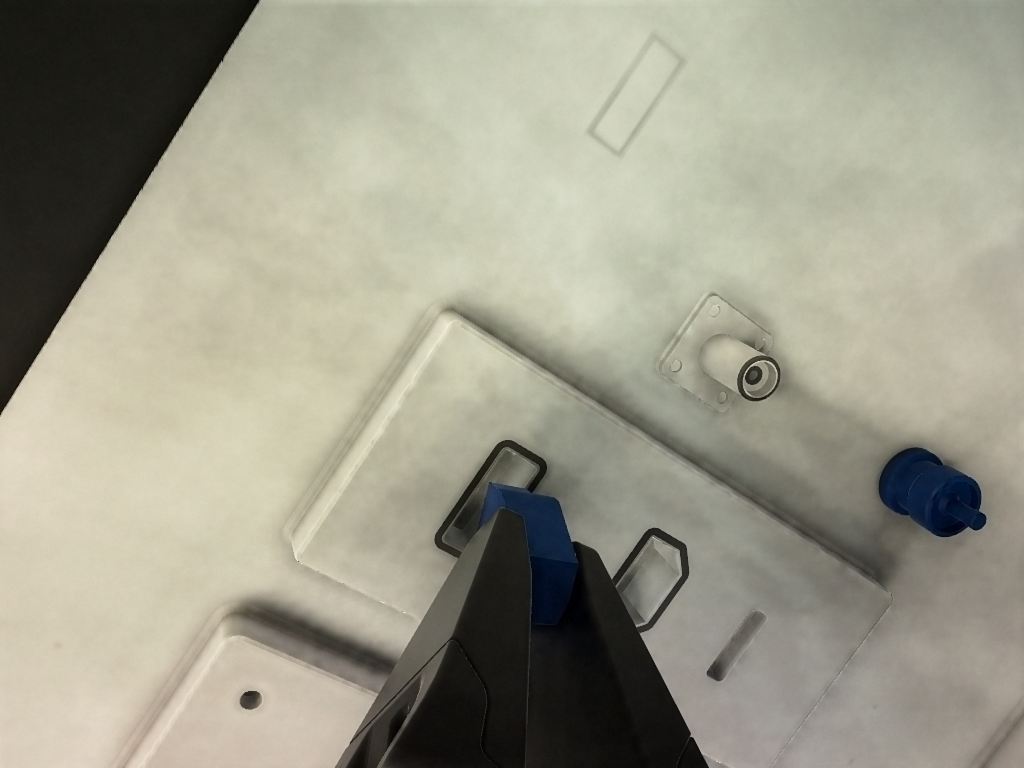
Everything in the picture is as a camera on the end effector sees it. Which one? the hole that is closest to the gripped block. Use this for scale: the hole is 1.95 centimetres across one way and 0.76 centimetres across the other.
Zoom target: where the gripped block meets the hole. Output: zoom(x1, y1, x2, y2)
zoom(310, 390, 590, 670)
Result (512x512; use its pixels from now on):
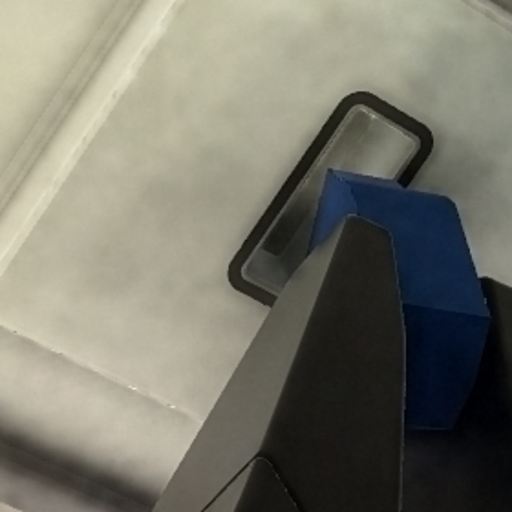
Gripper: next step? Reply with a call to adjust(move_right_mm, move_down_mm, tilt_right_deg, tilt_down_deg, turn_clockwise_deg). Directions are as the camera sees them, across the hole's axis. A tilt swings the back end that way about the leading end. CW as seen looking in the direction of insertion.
adjust(2.1, -1.5, 1, 9, 19)
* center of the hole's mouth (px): x=331, y=207
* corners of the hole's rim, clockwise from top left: x=357, y=106, x=418, y=142, x=305, y=305, x=243, y=272
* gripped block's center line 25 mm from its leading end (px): x=421, y=364
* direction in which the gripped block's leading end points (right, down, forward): [-0.27, -0.15, 0.95]
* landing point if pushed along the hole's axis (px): x=310, y=224
